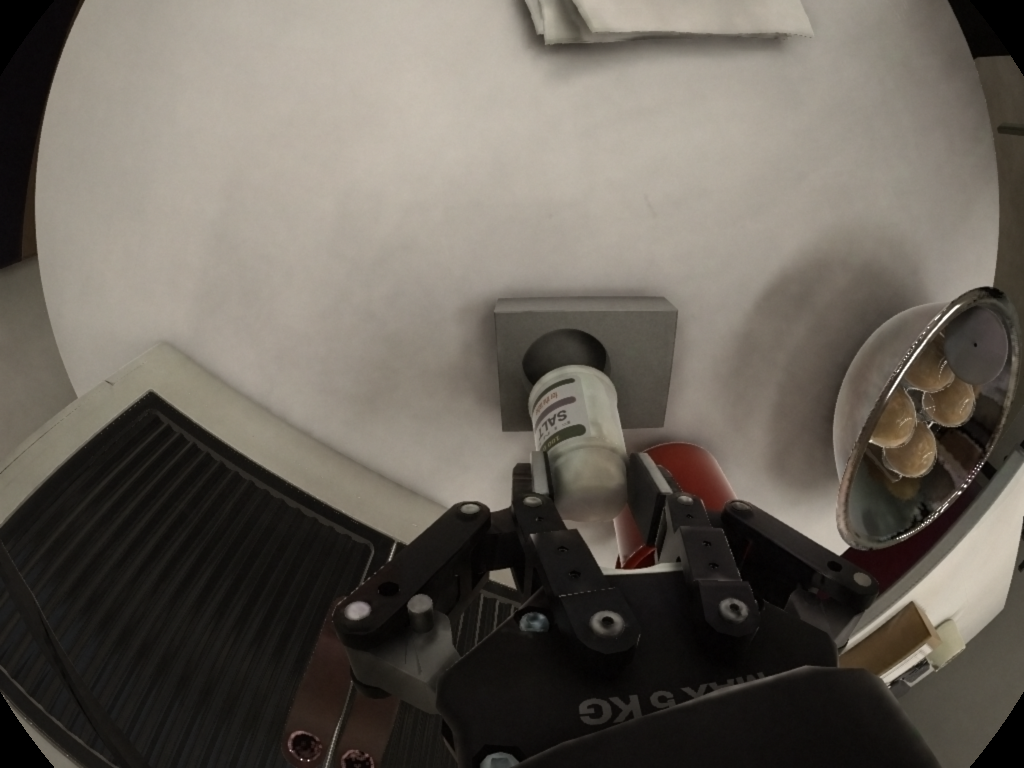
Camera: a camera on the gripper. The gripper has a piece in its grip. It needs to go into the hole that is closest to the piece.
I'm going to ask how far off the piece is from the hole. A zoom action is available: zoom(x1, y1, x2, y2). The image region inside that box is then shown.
zoom(390, 180, 720, 510)
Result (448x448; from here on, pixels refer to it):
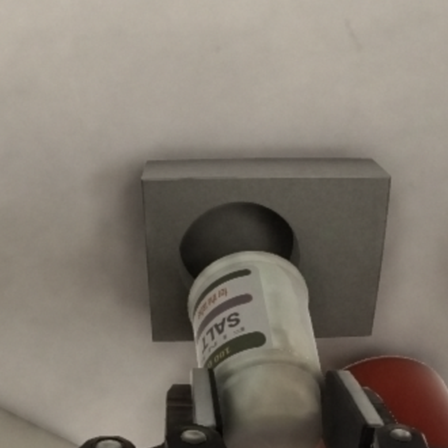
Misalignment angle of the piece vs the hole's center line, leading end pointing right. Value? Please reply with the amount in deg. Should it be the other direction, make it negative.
-1
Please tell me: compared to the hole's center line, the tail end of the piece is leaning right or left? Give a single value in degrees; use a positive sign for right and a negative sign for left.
1
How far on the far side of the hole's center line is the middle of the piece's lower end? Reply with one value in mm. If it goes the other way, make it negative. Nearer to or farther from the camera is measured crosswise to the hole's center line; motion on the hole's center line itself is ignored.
14.1
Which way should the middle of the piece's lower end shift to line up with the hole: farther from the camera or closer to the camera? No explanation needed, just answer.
closer
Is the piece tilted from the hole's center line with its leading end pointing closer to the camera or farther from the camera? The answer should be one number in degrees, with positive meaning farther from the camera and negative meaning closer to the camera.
-8
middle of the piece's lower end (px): [247, 300]
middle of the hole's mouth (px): [239, 260]
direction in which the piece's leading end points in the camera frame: [-0.01, -0.57, 0.82]
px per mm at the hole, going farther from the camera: 2.4
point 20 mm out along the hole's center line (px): [243, 285]
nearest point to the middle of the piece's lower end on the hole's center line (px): [240, 267]
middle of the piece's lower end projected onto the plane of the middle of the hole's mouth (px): [246, 293]
